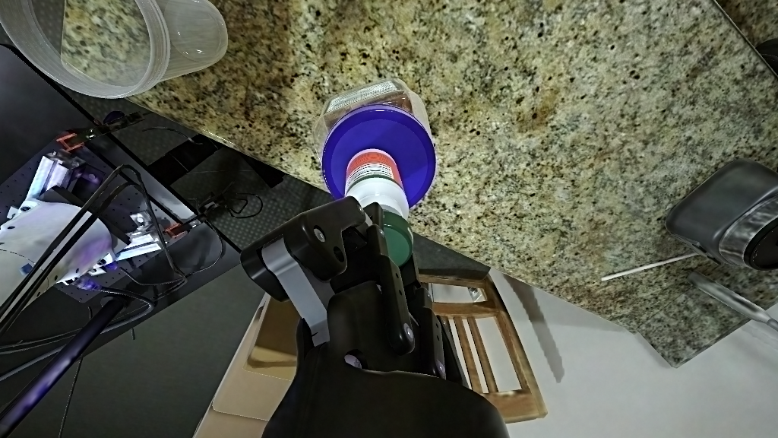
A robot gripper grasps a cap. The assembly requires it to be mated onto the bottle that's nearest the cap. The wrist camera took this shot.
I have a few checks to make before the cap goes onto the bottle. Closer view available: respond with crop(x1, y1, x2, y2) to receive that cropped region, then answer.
crop(330, 180, 440, 290)
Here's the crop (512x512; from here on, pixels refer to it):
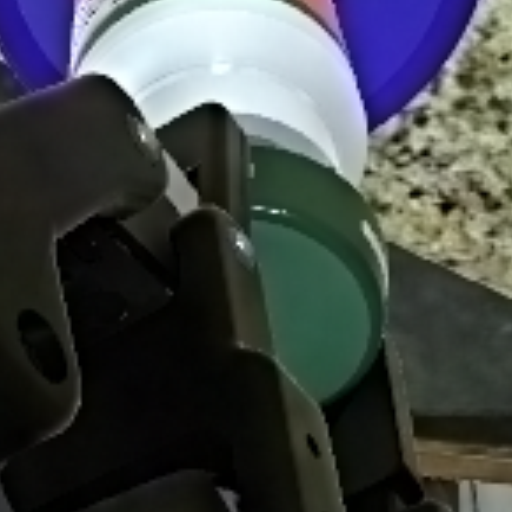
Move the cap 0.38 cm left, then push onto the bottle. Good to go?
No. Tilt the cap's rear end 10.1° right, pivoting on its leading end. Then make that move, and push it straight on.
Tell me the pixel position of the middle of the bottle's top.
(225, 222)
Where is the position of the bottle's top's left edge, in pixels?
(100, 238)
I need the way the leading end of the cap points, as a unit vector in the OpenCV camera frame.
[0.09, -0.54, 0.84]
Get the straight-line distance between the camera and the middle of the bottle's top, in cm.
21.6 cm
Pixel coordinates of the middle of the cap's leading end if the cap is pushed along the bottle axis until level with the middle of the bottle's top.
(250, 220)
